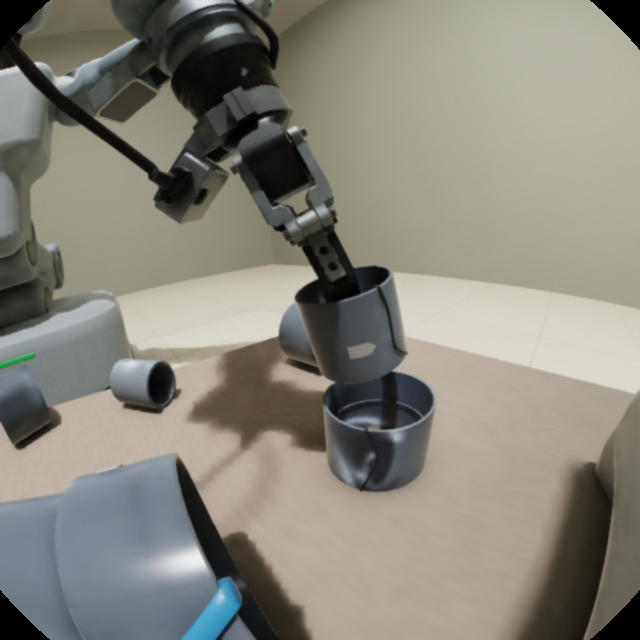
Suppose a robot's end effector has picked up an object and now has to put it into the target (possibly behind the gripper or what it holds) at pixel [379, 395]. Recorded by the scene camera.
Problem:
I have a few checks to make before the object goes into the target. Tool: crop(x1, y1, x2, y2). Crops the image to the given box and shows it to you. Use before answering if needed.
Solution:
crop(260, 220, 470, 430)
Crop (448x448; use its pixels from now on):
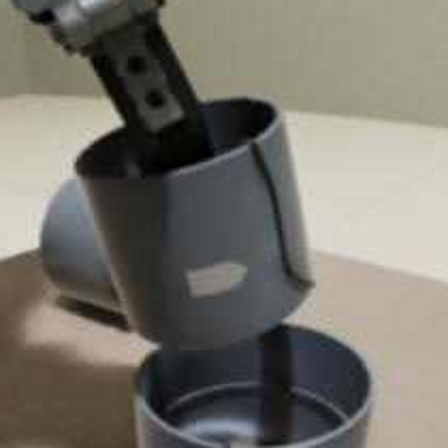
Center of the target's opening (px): x=255, y=375
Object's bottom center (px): x=221, y=290
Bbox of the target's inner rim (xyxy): [139, 322, 369, 447]
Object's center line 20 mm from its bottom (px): x=208, y=243
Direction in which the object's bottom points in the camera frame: [0.29, 0.88, 0.38]
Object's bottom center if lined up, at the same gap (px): x=256, y=301
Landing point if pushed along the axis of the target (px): x=221, y=362
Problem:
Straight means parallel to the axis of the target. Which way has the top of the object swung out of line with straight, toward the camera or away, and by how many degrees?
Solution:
Toward the camera, 8.4°
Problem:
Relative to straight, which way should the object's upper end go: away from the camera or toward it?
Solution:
Its upper end should go away from the camera.
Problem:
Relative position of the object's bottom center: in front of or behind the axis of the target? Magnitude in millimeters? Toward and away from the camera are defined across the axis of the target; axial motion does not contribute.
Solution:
9 mm behind
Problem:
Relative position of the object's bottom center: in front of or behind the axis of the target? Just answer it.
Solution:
Behind
